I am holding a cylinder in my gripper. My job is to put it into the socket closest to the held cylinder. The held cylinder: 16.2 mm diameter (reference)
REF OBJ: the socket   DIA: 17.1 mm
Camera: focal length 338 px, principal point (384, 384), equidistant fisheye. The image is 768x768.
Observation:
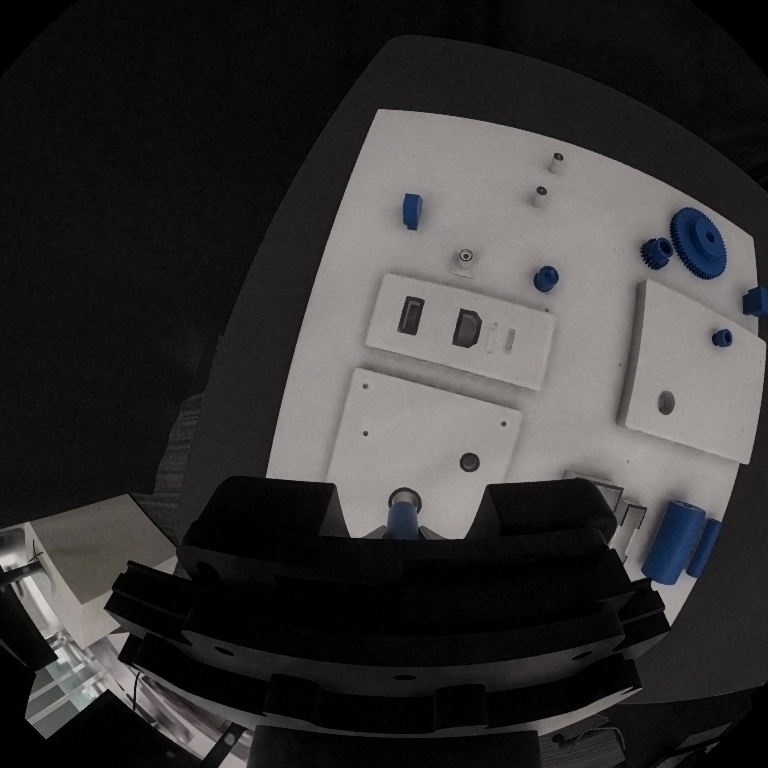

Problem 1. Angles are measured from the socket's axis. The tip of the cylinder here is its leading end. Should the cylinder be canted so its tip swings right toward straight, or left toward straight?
Right
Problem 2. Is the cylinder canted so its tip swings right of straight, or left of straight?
Left
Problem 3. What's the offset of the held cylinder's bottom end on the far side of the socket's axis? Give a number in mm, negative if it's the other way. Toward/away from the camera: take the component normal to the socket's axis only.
-3.9
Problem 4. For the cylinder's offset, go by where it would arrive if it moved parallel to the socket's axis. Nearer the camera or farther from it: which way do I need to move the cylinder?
Farther from it.
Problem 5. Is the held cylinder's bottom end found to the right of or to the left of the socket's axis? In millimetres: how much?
0.7 mm right
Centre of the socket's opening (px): (405, 503)
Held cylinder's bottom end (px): (402, 514)
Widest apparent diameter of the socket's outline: 26 px
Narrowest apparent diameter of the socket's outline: 24 px
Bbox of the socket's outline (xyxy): [391, 491, 418, 515]
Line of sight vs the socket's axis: 20°
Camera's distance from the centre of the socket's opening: 22.3 cm
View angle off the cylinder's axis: 22°
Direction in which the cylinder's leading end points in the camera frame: [0.05, 0.01, 1.00]
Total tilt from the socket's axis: 7°
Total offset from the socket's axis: 3.9 mm
